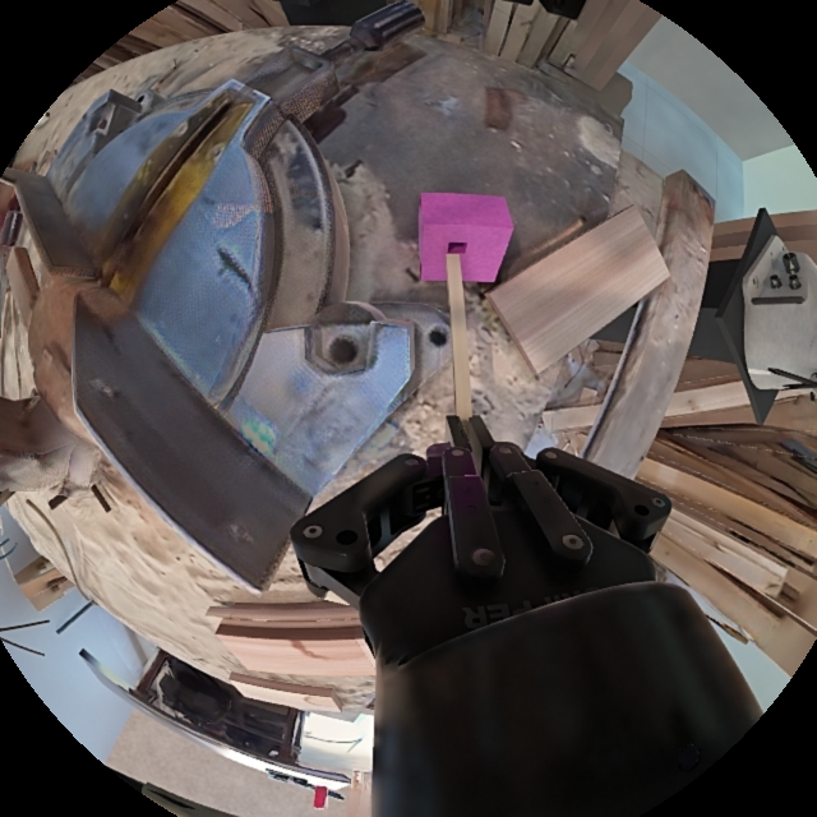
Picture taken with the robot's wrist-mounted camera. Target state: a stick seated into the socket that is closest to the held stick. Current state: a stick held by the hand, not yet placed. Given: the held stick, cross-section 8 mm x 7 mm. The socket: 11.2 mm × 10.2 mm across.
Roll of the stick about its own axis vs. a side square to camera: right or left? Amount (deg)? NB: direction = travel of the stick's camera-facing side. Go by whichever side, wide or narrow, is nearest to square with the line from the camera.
Can't tell exactly from this view: probably between 5 degrees left and 31 degrees right. I'd look again from closer, or from another side.

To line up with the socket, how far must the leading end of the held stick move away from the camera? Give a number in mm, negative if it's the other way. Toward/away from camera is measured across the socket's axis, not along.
-3.3

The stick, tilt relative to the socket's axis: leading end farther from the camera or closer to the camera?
Closer

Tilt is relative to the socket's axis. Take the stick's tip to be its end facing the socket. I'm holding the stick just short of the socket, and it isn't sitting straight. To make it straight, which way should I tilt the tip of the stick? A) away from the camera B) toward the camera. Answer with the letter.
A

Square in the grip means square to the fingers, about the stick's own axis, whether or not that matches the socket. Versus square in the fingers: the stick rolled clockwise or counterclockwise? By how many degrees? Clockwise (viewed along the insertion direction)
Can't tell exactly from this view: probably between 10 degrees clockwise and 25 degrees counterclockwise. A closer look or another angle would help.

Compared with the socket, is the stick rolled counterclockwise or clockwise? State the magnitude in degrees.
Hard to tell from this view: somewhere between 25 degrees clockwise and 10 degrees counterclockwise. I'd look again from closer, or from another side.
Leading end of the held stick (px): (452,257)
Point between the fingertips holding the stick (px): (462,432)
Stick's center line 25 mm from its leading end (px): (455,291)
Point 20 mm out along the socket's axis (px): (460,272)
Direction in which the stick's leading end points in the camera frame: [-0.02, -0.99, 0.14]
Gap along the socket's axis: 4.5 mm
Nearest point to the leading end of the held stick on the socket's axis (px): (457,253)
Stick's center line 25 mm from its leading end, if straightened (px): (455,289)
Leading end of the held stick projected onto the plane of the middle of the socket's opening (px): (451,251)
